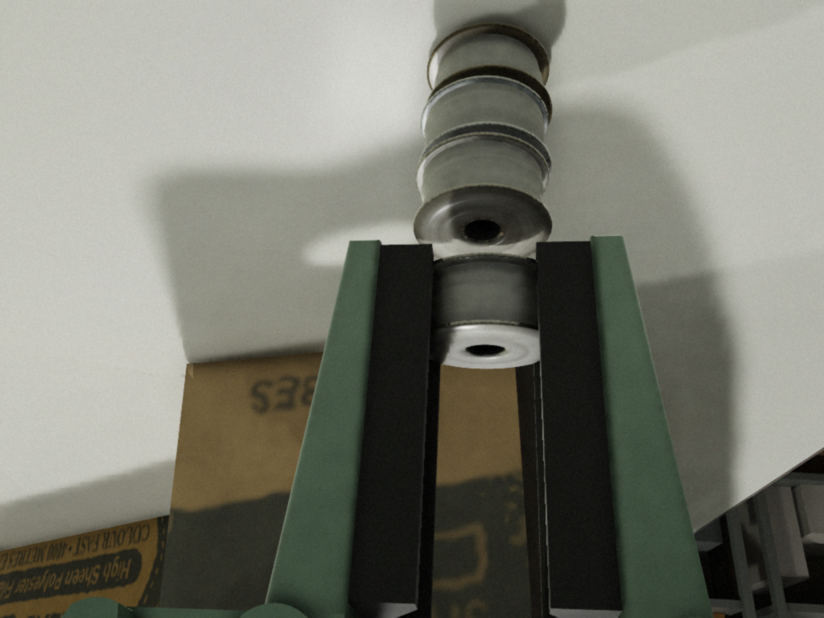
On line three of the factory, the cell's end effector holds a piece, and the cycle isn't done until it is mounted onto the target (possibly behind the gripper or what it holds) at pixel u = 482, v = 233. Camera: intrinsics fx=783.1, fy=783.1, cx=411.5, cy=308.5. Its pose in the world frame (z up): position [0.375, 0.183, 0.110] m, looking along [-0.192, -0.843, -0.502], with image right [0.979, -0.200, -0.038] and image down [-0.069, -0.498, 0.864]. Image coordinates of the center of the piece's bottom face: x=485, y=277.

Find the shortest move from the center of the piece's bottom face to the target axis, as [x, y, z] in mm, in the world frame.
[-0.5, -0.5, 0.0]

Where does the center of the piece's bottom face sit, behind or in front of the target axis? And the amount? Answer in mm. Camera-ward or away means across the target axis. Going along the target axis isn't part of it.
in front, 0.6 mm

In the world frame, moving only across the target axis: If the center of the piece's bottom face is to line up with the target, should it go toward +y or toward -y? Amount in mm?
-y, 0.5 mm

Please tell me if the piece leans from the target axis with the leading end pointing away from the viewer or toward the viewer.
toward

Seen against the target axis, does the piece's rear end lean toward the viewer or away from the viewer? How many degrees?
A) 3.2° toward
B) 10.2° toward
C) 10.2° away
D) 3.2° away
C

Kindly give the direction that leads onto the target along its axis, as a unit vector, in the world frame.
[0.00, 0.00, -1.00]

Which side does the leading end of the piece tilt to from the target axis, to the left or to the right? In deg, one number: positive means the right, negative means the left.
0.5

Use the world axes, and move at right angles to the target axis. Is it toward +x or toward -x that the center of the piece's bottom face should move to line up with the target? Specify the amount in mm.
-x, 0.5 mm

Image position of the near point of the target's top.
x=481, y=189

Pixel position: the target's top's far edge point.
x=482, y=271

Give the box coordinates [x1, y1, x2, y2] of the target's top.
[413, 189, 552, 271]

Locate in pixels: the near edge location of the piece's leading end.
x=485, y=247

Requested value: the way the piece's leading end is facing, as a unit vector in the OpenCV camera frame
[0.03, -0.94, 0.34]

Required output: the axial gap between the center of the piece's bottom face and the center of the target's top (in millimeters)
8.7 mm

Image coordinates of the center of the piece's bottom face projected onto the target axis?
x=482, y=279

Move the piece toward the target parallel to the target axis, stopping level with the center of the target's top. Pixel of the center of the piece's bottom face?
x=484, y=231

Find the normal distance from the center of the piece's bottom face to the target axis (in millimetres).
0.7 mm
